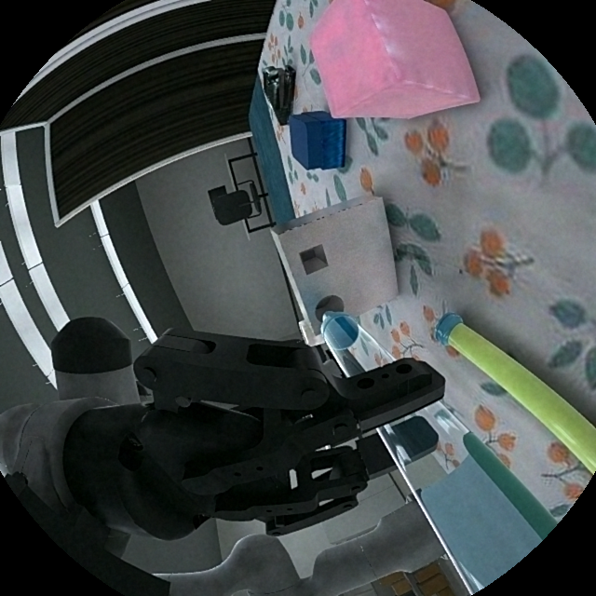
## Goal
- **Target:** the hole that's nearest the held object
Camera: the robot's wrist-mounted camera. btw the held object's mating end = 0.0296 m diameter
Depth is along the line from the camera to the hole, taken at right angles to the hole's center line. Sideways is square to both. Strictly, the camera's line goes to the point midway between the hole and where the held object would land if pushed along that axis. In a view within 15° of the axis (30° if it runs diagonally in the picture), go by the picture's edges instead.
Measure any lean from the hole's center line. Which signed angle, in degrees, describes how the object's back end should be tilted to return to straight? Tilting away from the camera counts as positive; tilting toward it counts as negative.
+15°

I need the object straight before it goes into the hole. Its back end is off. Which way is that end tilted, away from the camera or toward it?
Toward the camera.

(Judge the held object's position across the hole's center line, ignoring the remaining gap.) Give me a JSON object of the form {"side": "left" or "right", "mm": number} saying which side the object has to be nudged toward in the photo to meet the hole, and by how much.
{"side": "right", "mm": 5.5}

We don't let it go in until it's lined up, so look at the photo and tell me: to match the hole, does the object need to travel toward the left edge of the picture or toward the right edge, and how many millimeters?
Toward the right edge, 5.5 mm

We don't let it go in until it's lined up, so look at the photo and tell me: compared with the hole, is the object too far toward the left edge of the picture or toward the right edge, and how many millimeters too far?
Toward the left edge, 5.5 mm

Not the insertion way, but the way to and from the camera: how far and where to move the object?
4.3 mm closer to the camera
